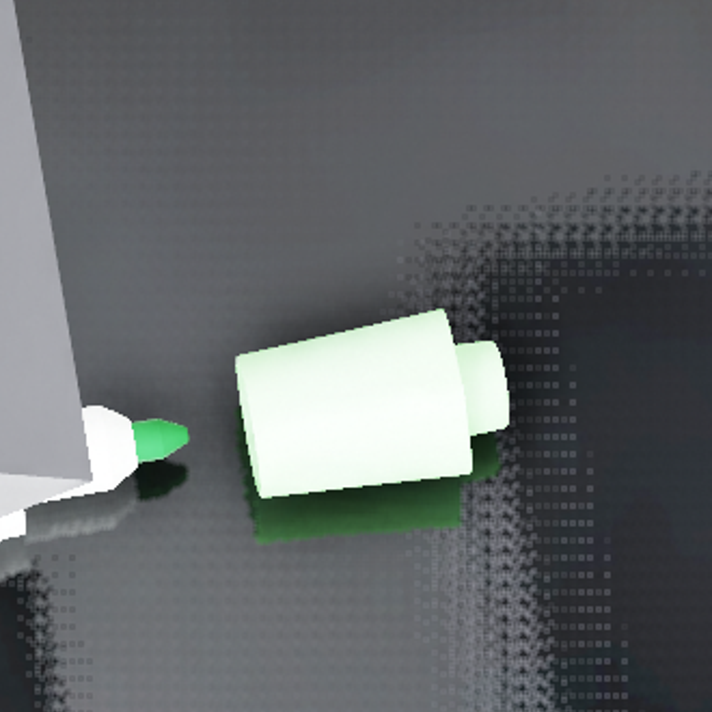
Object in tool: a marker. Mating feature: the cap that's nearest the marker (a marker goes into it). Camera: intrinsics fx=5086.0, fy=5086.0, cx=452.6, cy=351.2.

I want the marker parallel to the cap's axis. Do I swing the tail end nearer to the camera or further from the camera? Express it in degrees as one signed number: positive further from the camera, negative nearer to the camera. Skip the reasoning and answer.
1
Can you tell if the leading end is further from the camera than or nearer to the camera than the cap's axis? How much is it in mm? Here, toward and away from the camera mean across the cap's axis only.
Hard to tell from this view: somewhere between 8 mm nearer and 9 mm further. A closer look or another angle would help.
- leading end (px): [187, 434]
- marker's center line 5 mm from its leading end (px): [142, 441]
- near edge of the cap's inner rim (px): [252, 426]
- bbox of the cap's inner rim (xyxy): [237, 362, 260, 491]
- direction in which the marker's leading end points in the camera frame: [0.98, -0.16, 0.11]
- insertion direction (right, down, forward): [0.98, -0.17, 0.10]
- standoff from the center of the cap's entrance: 7 mm
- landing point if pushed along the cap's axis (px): [247, 424]
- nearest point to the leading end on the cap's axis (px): [189, 437]
